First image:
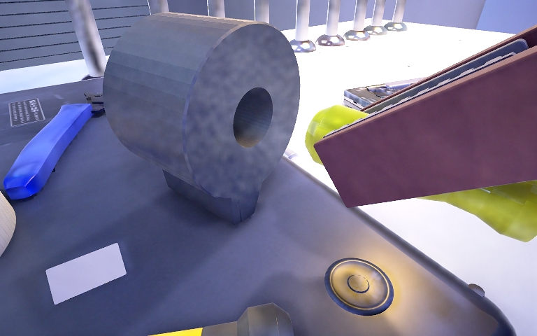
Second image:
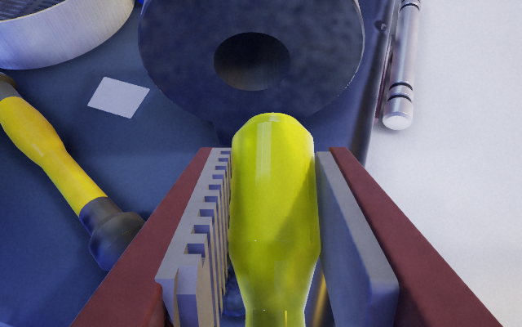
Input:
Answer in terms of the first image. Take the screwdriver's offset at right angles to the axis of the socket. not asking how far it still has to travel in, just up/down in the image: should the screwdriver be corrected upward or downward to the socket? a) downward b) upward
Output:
a

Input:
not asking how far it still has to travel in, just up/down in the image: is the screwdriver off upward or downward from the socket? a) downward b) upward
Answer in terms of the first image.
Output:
b

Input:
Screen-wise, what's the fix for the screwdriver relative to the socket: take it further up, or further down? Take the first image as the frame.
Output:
Take it further down on the screen.

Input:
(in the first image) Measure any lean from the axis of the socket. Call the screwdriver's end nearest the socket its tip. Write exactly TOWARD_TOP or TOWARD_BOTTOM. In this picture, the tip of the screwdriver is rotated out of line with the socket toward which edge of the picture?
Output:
TOWARD_TOP

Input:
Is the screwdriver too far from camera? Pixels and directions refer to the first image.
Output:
Yes

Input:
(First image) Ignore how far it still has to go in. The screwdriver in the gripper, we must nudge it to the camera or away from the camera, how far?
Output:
To the camera, 4.0 mm.
